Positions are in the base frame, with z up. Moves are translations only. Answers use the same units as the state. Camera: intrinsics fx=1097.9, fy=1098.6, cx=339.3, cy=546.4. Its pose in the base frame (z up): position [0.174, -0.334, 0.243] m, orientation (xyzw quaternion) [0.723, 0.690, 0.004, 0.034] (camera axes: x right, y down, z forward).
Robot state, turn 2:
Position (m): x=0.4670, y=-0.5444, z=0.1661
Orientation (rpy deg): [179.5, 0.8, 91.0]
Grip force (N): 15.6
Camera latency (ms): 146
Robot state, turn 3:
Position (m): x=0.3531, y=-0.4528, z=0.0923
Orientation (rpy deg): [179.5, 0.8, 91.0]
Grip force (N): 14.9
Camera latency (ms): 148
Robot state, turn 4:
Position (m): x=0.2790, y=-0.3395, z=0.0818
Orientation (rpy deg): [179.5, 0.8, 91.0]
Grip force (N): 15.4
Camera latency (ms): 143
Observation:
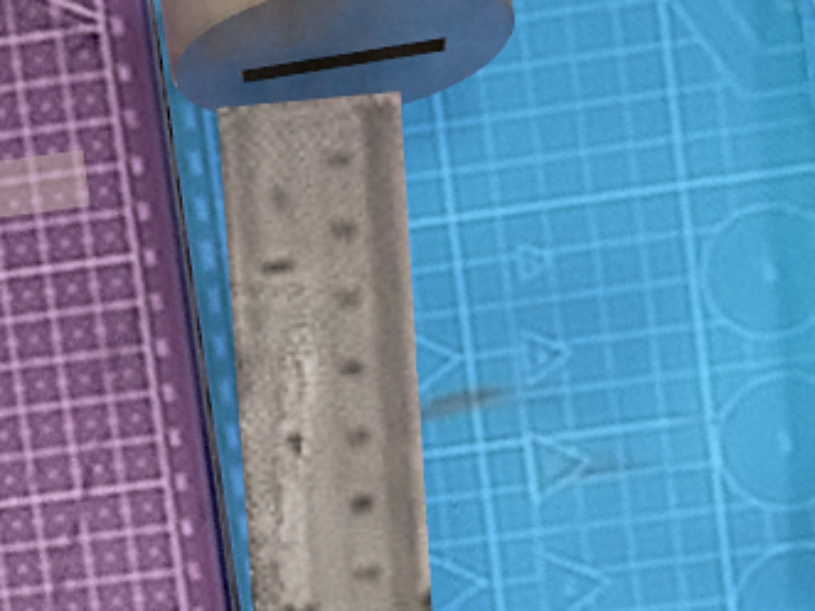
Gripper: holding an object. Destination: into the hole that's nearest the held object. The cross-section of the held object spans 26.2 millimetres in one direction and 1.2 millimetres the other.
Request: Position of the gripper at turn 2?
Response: x=0.4670, y=-0.5444, z=0.1661

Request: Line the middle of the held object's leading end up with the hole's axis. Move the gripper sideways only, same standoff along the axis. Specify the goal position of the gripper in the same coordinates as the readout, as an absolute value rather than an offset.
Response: x=0.2785, y=-0.3338, z=0.0799
